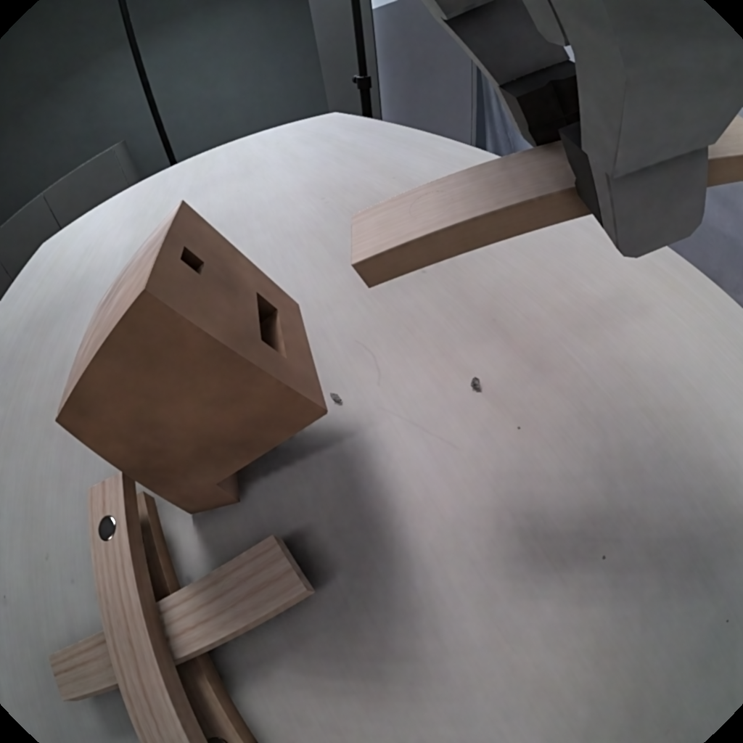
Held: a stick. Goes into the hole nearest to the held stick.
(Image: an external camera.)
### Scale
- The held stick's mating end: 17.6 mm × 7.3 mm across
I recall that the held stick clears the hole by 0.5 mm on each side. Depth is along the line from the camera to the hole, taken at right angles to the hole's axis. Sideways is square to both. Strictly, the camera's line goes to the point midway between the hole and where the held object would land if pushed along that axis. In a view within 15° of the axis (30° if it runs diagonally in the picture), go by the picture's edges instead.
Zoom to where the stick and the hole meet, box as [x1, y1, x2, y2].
[180, 20, 620, 460]
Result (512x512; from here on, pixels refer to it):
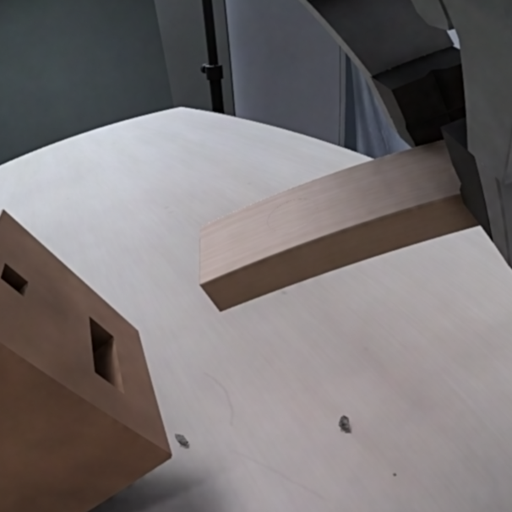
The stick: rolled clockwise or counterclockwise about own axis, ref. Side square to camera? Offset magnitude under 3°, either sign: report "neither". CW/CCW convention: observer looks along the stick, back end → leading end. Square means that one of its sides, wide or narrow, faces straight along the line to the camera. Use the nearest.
counterclockwise
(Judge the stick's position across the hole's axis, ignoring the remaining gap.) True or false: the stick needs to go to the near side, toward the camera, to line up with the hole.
False
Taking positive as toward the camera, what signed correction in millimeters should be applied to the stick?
-3.8 mm
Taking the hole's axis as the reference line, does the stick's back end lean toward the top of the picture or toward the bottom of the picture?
down
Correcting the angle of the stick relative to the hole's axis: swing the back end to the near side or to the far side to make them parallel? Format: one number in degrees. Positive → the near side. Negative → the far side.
-15
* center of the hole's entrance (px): (105, 352)
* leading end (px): (208, 267)
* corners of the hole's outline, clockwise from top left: (88, 315), (114, 336), (124, 394), (94, 372)
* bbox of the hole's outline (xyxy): [88, 315, 124, 394]
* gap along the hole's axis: 27.0 mm
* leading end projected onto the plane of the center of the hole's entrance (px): (96, 352)
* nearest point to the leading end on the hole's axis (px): (213, 271)
